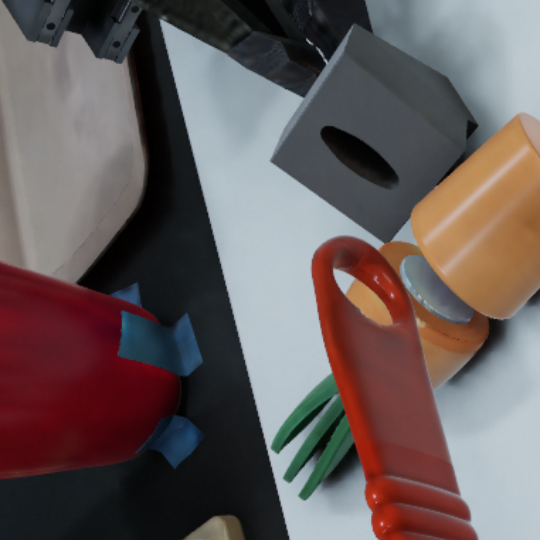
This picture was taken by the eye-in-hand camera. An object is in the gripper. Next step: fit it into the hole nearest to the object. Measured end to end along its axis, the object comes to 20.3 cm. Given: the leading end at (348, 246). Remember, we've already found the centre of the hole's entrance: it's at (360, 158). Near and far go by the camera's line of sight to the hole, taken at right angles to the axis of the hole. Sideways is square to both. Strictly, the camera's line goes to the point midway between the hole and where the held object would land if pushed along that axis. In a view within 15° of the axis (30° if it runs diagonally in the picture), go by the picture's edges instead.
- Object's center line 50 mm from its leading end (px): (409, 438)
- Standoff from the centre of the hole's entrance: 67.9 mm
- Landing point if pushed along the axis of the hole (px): (380, 113)
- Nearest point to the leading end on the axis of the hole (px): (324, 297)
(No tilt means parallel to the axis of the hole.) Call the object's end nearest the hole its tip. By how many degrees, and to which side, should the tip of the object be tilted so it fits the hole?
20.5° to the right
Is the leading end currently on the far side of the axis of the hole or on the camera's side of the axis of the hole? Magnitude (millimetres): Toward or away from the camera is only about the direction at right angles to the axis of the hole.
Camera's side, 13.5 mm
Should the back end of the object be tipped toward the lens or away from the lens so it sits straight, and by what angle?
Toward the lens, 5.5°
